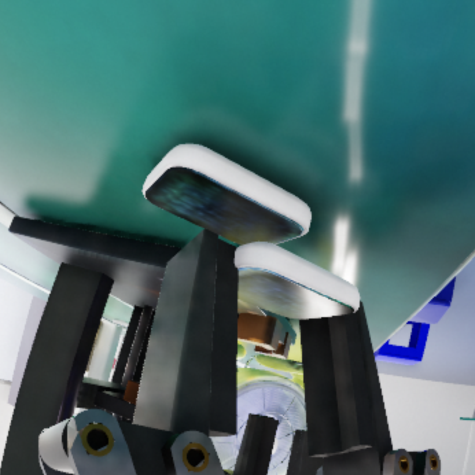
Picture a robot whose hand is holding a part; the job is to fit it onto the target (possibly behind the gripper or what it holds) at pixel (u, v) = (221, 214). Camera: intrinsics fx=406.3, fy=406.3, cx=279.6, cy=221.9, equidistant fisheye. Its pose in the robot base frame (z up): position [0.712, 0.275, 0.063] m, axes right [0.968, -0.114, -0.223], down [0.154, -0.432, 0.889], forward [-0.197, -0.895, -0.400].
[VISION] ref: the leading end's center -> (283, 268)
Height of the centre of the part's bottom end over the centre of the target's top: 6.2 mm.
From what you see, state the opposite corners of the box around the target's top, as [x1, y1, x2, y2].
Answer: [142, 165, 306, 249]

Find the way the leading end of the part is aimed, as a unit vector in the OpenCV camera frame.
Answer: [0.17, -0.88, 0.45]

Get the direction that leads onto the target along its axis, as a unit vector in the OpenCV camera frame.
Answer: [0.22, -0.89, 0.40]

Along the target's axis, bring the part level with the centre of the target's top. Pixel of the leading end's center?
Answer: (287, 251)

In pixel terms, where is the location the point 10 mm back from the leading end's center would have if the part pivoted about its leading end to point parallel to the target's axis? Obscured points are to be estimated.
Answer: (277, 296)

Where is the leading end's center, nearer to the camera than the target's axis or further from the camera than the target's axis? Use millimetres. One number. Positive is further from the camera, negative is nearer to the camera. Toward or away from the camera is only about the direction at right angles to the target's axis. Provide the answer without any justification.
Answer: +15.8

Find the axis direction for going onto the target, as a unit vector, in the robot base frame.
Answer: [0.00, 0.00, -1.00]

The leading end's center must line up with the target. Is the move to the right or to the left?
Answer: Left

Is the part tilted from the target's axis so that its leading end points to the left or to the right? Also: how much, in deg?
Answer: Left, 2 degrees

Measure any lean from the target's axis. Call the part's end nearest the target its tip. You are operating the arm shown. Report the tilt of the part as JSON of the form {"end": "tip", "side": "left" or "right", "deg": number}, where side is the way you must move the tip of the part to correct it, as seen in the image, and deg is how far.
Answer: {"end": "tip", "side": "right", "deg": 2}

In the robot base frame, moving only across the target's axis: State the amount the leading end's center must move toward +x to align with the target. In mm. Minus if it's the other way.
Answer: -18.7

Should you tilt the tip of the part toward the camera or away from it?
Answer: toward

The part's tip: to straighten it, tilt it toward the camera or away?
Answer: Toward, by 3°.

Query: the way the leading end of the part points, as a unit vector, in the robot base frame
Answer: [-0.06, -0.04, -1.00]

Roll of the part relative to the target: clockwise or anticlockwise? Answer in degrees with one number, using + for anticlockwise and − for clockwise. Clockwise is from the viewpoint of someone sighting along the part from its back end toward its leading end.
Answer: -5

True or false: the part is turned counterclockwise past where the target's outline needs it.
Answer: False
